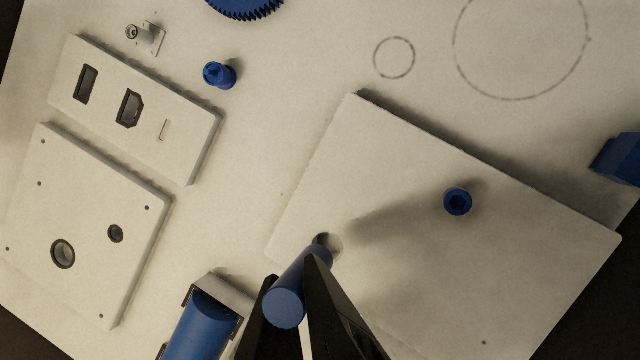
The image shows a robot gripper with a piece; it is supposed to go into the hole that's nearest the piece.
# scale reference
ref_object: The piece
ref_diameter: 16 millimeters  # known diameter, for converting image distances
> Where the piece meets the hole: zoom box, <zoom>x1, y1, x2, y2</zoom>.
<zoom>250, 200, 380, 330</zoom>
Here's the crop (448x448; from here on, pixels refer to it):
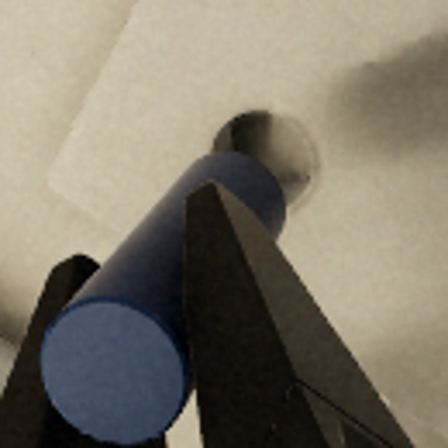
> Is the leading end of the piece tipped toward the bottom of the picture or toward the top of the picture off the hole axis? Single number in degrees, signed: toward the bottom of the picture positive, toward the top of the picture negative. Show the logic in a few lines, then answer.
Leading end at (230, 205)
30 mm back along its center line: (167, 294)
If it were straight, that would be at (170, 292)
The difference has a component of 2.7 px toward the bottom of the picture
At about 8.21 px/mm, that's 2.7 / 8.21 = 0.3 mm
Its tail end leans asin(0.3 / 30) = 1° that way, so its leading end points toward the top of the picture
Final answer: -1
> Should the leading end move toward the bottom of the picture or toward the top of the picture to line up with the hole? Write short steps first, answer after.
Leading end at (230, 205), hole at (261, 161)
Gap along the axis ≈ 28.6 mm
Pushed straight in, it lands at (272, 146)
Its miss has a component of 16.2 px toward the top of the picture
Scale that way ≈ 5.94 px/mm
Offset = 16.2 / 5.94 = 2.7 mm
Final answer: Down
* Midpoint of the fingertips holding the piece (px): (150, 246)
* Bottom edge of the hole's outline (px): (261, 211)
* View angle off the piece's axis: 25 degrees
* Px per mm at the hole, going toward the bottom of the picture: 5.9
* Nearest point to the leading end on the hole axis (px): (218, 223)
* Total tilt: 1 degree
